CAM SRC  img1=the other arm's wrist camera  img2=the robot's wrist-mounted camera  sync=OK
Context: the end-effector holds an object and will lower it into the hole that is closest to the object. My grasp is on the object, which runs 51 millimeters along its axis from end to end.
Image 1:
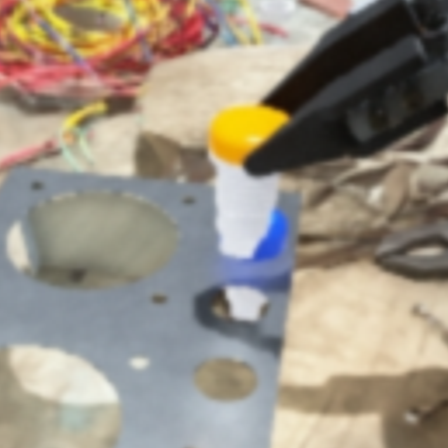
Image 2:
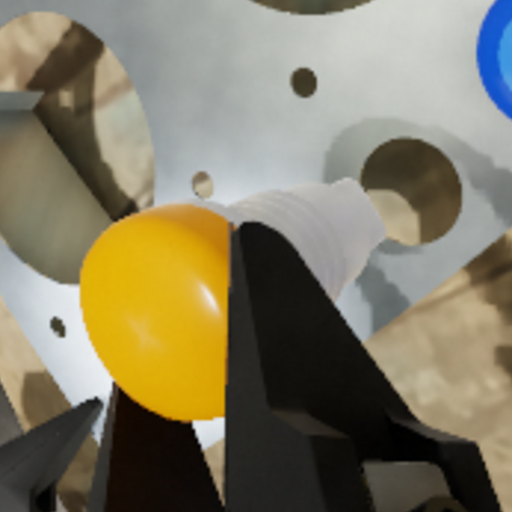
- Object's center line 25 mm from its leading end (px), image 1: (246,187)
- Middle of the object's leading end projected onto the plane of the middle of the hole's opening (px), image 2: (405,185)
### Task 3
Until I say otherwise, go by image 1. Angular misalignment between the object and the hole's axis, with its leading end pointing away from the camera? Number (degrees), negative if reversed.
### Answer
0
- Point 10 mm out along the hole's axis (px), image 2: (387,205)
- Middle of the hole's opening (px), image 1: (240,303)
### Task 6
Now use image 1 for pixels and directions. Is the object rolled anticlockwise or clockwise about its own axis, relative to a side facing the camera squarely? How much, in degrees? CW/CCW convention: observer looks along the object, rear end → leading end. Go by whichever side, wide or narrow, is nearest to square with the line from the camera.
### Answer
Unclear from this view: probably between 23° clockwise and 11° anticlockwise. I'd look again from closer, or from another side.
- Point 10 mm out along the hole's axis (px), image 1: (241,282)
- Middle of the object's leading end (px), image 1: (240,247)
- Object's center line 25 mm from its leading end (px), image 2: (262,268)
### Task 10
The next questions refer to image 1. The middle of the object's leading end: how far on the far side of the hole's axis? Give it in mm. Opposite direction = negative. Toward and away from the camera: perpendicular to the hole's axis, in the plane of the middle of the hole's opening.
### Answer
0.4
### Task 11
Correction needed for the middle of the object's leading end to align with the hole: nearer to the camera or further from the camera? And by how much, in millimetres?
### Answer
0.4 mm nearer
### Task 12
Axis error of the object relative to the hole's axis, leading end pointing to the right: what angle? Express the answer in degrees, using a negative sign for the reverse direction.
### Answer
-1
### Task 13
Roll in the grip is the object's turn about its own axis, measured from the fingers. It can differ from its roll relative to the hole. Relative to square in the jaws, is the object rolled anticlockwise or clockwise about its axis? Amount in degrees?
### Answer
14° clockwise
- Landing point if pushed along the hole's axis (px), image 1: (236,302)
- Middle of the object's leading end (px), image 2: (344,220)
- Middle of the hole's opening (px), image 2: (409,192)
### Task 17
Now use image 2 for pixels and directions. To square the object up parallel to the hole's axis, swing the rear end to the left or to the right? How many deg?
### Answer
0°
